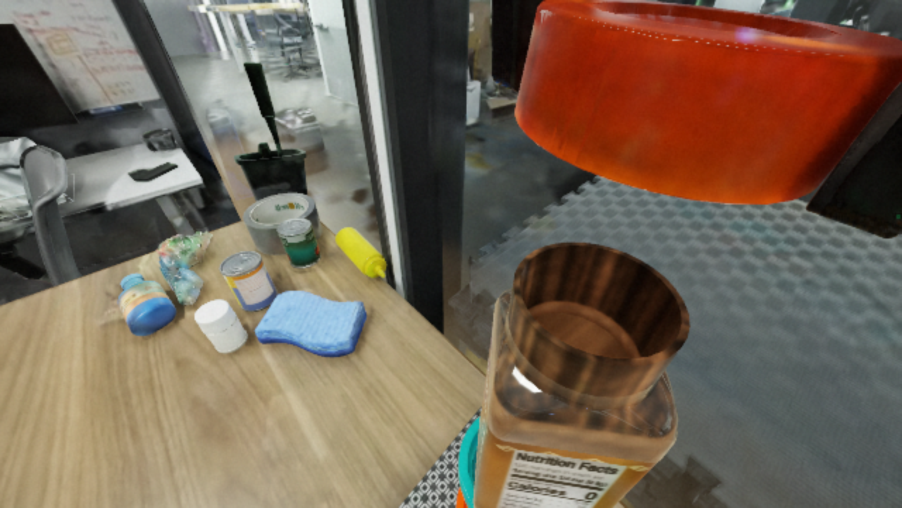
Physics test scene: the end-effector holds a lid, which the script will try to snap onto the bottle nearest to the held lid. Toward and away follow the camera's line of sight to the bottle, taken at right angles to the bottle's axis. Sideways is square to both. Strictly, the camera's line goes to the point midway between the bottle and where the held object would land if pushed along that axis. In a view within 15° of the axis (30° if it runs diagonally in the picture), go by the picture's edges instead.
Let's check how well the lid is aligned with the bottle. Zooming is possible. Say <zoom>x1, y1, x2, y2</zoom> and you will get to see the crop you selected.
<zoom>400, 0, 890, 490</zoom>
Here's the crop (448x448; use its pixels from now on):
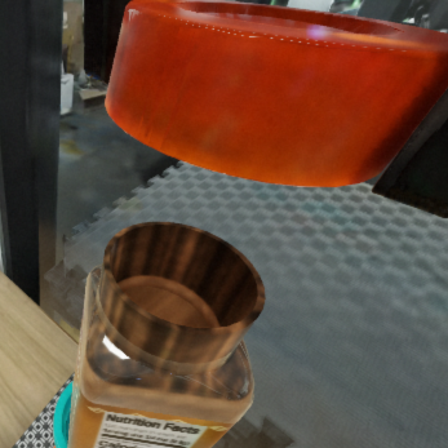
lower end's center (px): x=228, y=118
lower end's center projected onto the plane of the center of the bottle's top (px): x=175, y=261
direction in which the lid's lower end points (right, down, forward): [-0.06, 0.75, 0.66]
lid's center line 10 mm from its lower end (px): x=257, y=55
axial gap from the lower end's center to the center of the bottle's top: 35.6 mm
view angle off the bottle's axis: 49°
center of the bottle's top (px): x=180, y=267

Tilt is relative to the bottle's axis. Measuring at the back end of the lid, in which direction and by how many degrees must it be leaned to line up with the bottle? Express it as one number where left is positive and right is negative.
+4°

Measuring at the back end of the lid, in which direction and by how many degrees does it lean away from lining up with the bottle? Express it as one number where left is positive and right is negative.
-4°
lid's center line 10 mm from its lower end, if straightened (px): x=252, y=54

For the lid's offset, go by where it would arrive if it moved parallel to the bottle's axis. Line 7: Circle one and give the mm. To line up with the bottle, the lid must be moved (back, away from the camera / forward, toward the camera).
Forward, toward the camera, 1.6 mm
